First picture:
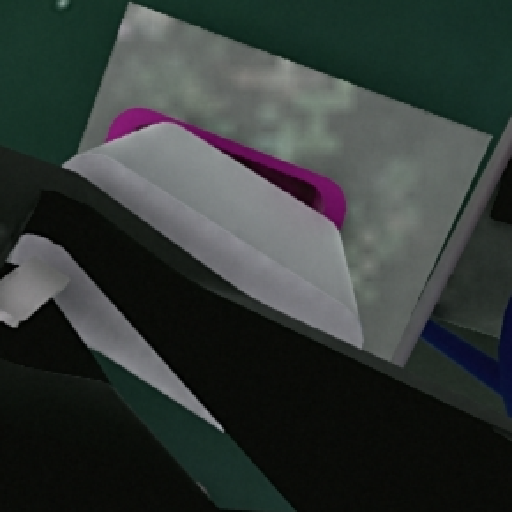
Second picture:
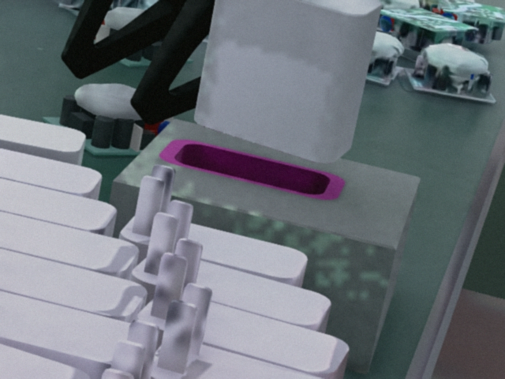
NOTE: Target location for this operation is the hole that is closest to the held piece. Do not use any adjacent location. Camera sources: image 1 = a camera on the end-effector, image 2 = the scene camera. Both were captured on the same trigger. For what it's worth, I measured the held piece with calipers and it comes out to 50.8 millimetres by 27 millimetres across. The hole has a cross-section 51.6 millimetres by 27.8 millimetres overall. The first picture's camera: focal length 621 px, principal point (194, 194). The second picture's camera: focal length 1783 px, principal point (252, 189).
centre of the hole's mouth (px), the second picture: (252, 168)
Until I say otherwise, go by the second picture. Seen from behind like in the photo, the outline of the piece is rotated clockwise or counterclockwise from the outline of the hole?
clockwise
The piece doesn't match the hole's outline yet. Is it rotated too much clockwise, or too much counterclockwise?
It's rotated too much clockwise.
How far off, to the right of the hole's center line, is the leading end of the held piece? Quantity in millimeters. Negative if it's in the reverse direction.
4.0
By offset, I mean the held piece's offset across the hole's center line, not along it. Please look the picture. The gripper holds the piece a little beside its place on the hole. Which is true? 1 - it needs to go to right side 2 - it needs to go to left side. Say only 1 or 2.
2
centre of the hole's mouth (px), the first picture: (212, 205)
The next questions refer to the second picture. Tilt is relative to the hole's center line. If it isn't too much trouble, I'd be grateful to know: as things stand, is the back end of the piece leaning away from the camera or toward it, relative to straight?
Toward
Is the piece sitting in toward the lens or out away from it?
in
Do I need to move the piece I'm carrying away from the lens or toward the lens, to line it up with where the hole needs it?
I need to move it away from the lens.
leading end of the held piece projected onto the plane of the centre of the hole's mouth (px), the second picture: (264, 171)
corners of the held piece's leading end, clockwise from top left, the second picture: (187, 121), (219, 101), (356, 144), (328, 167)
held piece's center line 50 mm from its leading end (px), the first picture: (180, 304)
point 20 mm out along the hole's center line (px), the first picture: (202, 217)
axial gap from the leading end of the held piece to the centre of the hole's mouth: 13.6 mm
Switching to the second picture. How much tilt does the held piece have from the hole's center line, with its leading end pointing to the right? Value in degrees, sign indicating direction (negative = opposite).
0.3
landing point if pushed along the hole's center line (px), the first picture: (227, 213)
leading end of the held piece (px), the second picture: (272, 133)
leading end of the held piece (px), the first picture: (221, 222)
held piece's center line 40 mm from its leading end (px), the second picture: (295, 20)
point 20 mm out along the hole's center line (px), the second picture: (264, 112)
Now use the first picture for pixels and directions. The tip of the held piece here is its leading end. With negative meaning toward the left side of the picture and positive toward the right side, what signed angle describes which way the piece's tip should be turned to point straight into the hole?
-1.5°
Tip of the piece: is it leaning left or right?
Right.
